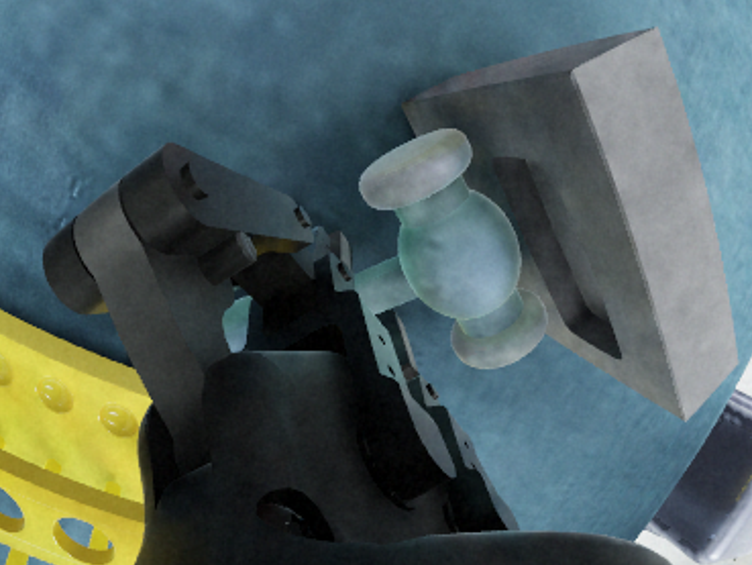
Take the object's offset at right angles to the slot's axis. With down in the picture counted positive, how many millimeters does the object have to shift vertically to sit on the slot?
16.4 mm

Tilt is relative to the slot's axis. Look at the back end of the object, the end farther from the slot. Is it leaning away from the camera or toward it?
Away

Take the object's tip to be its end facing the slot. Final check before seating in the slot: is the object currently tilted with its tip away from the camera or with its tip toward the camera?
It is tilted with its tip 21° toward the camera.

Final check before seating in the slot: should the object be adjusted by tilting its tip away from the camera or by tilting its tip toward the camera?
It should be adjusted by tilting its tip 21° away from the camera.

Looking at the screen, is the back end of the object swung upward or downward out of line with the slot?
upward

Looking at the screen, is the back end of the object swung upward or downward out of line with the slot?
upward

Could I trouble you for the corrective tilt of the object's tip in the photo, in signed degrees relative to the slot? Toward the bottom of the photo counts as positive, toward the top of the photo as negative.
-12°
